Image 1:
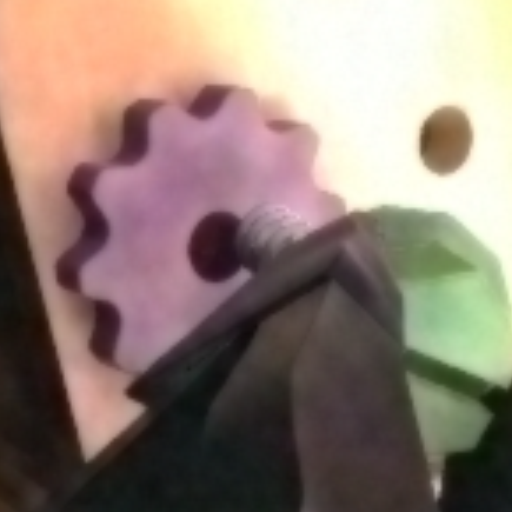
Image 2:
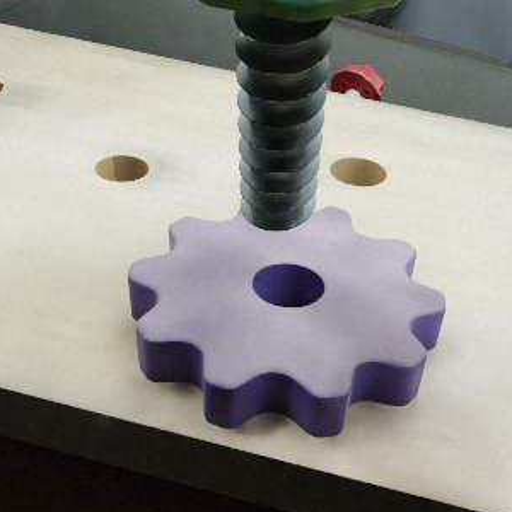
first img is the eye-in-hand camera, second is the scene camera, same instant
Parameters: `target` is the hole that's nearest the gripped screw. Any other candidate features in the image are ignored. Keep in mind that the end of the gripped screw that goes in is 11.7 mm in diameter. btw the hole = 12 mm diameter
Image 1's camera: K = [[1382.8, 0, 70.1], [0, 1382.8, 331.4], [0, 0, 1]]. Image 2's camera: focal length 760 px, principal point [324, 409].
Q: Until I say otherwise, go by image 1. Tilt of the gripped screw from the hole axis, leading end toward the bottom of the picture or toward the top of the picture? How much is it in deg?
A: Up, 11°
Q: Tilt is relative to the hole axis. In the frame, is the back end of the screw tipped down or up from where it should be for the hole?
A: down
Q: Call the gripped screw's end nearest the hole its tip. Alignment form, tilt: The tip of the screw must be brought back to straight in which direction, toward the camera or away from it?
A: The tip must be brought back 13° toward the camera.
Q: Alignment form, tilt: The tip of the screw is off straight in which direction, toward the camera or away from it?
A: The tip is off straight by 13° away from the camera.
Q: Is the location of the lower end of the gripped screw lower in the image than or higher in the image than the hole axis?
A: Higher
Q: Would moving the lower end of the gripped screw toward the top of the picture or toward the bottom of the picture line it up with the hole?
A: Down
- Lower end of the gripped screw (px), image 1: [264, 233]
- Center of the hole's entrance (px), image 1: [219, 247]
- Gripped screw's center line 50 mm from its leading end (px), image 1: [394, 342]
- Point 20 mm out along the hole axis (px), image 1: [290, 265]
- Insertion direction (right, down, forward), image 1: [-0.46, -0.19, 0.87]
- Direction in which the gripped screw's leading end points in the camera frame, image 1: [-0.20, -0.34, 0.92]
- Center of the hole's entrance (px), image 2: [288, 284]
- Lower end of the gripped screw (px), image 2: [274, 210]
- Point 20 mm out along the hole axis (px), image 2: [297, 174]
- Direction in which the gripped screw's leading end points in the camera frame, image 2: [-0.08, 0.45, 0.89]
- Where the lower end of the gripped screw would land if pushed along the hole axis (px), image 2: [270, 274]
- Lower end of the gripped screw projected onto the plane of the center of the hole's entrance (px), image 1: [222, 224]
